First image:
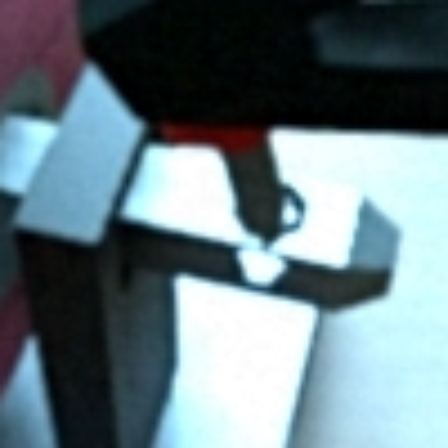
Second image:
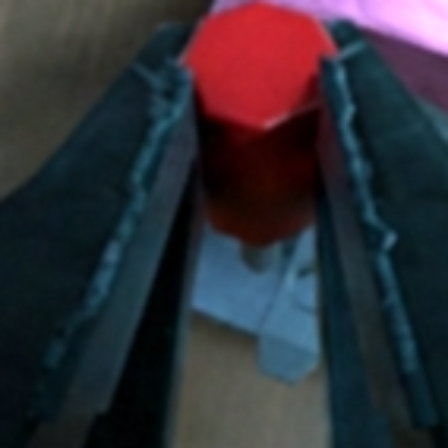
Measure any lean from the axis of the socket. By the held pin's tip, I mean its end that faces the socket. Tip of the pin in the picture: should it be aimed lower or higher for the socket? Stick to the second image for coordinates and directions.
higher

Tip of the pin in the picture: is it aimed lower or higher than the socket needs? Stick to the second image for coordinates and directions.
lower

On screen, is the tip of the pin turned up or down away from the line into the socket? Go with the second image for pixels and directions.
down

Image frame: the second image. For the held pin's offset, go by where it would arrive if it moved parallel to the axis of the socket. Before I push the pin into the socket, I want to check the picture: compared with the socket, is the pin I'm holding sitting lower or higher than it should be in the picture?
higher

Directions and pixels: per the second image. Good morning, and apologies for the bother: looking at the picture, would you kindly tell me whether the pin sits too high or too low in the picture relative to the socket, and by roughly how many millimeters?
Too high, by 2 mm

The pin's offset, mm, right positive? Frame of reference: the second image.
-9 mm

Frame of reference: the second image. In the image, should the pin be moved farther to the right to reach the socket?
Yes
